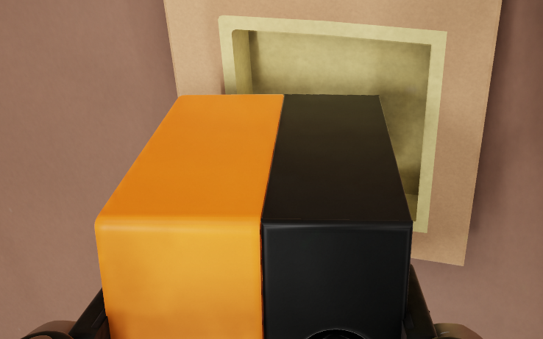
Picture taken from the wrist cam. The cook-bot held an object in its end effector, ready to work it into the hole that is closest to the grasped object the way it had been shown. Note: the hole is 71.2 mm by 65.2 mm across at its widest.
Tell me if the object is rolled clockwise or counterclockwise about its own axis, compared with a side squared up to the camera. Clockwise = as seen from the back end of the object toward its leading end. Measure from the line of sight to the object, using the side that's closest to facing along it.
counterclockwise
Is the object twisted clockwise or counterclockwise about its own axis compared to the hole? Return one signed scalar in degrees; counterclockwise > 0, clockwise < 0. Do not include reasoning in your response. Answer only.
0
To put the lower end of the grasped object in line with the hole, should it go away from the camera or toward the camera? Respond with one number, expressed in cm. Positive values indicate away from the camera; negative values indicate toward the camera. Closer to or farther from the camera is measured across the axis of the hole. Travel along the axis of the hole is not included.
-1.7
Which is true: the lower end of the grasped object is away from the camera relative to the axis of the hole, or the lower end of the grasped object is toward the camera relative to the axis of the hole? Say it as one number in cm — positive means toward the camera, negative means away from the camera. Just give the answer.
-1.7
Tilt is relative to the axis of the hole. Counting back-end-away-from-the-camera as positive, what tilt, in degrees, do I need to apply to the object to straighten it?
14 degrees
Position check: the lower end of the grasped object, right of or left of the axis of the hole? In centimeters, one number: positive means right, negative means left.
-0.7
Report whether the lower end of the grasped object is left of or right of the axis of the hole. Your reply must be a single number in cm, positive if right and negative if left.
-0.7
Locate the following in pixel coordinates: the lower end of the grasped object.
(280, 189)
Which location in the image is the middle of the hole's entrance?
(328, 129)
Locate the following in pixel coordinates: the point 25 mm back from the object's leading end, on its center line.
(274, 229)
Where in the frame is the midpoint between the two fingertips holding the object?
(268, 287)
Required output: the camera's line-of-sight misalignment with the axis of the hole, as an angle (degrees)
35
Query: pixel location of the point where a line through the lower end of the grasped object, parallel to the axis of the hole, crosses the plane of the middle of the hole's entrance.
(295, 158)
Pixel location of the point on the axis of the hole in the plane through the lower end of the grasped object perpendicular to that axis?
(315, 160)
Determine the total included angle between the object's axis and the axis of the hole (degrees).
16
